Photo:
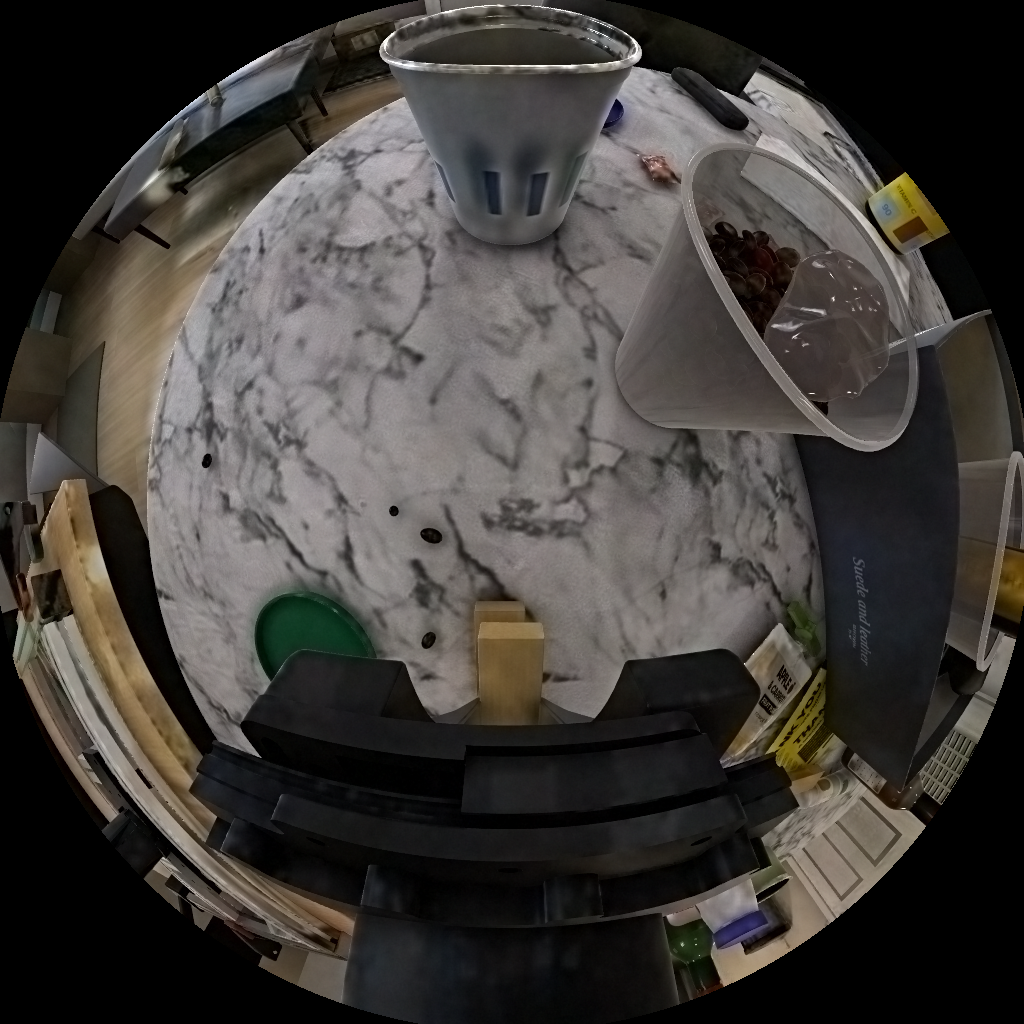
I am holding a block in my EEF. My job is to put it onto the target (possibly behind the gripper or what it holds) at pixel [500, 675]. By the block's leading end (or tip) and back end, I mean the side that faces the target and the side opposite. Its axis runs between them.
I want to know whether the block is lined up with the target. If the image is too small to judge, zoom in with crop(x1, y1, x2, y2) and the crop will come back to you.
crop(400, 540, 660, 800)
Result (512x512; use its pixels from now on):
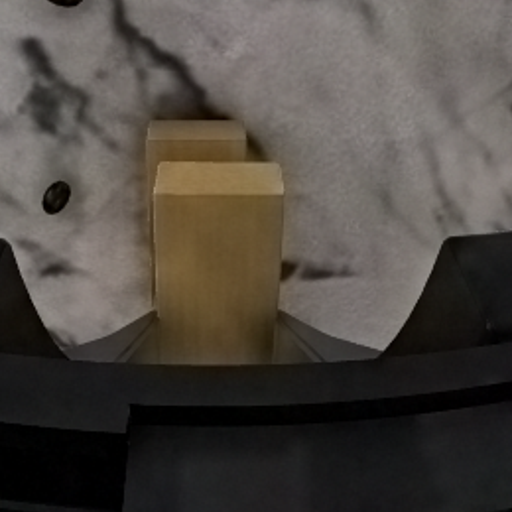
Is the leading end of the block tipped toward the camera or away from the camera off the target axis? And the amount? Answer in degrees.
Toward, 2.9°
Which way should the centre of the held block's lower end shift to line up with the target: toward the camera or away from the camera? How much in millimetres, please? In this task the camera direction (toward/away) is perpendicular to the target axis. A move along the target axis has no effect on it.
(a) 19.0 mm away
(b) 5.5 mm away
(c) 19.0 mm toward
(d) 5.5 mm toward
b
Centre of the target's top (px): x=197, y=267
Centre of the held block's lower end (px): x=217, y=302
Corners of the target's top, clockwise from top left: x=144, y=138, x=248, y=138, x=244, y=372, x=154, y=372
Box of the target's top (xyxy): [144, 138, 248, 372]
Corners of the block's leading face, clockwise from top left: x=158, y=160, x=279, y=161, x=265, y=410, x=166, y=410
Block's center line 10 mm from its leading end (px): x=217, y=329
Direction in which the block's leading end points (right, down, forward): [0.00, -0.14, 0.99]
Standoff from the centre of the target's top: 25.1 mm
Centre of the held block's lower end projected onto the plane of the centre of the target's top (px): x=215, y=250
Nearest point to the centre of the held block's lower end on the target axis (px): x=196, y=321
